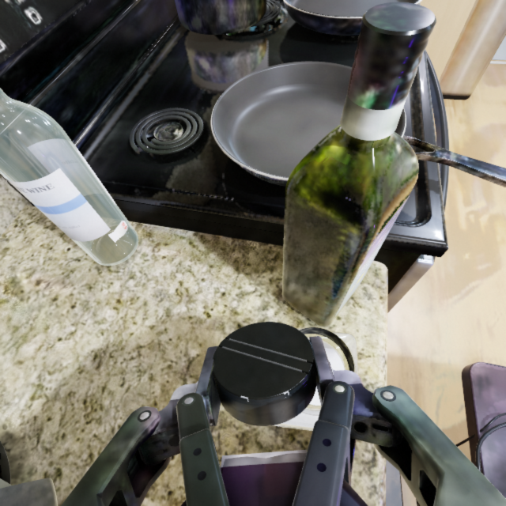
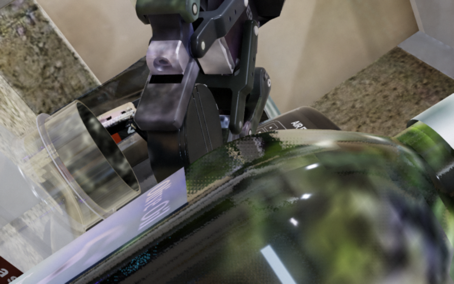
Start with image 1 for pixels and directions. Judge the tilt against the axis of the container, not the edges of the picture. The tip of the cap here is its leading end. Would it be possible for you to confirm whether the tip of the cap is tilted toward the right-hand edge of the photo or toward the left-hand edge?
It is tilted toward the right-hand edge.
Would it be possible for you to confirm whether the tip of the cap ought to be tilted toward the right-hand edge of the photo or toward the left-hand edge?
It ought to be tilted toward the left-hand edge.
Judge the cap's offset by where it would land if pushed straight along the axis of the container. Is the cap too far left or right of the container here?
left
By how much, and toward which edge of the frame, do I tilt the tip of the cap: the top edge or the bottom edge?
33.9° toward the top edge
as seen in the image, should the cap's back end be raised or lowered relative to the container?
it should be lowered.
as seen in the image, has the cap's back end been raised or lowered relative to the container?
it's been raised.
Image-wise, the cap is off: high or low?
Low
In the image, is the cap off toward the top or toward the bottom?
Bottom
